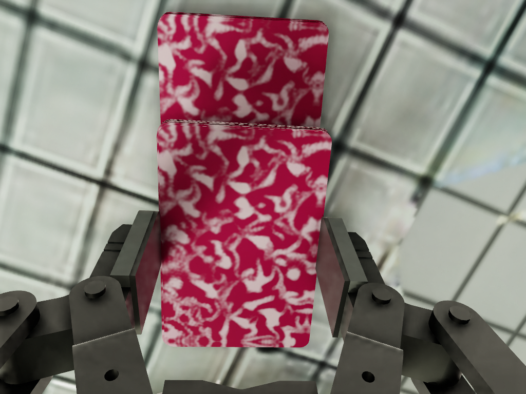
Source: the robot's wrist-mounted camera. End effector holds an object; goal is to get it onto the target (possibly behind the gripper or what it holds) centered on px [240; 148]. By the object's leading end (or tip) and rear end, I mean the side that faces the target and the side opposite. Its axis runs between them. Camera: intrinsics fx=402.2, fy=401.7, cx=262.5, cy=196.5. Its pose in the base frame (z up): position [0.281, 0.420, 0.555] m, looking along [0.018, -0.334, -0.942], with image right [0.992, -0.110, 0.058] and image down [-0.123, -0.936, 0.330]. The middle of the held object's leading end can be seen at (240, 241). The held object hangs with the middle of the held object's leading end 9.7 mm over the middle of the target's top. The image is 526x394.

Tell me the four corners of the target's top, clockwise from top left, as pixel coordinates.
(155, 12), (331, 22), (308, 257), (164, 255)
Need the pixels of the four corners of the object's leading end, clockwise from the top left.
(159, 118), (330, 127), (305, 339), (164, 337)
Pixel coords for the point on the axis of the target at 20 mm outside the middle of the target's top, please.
(241, 162)
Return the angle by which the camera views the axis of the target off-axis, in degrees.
12
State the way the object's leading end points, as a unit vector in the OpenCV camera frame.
[-0.06, -0.34, 0.94]
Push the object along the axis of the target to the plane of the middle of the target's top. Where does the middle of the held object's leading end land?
(240, 230)
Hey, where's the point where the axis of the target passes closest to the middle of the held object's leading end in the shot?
(241, 154)
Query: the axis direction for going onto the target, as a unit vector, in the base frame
[0.00, 0.00, -1.00]
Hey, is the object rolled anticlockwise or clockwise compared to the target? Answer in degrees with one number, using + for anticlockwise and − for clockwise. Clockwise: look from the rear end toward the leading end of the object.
-1
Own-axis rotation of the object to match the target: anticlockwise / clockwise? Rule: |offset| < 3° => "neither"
neither
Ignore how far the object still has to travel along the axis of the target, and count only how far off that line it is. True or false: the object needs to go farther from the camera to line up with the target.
False
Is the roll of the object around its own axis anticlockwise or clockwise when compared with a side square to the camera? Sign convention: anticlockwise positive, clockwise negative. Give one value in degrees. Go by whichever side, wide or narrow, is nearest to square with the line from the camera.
-3
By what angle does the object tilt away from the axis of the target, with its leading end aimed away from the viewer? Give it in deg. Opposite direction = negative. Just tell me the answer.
0
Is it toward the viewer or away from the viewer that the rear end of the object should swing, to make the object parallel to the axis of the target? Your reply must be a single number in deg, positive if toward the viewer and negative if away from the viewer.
0
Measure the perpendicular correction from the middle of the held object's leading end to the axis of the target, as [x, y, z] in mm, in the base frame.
[4.4, 32.7, 0.0]
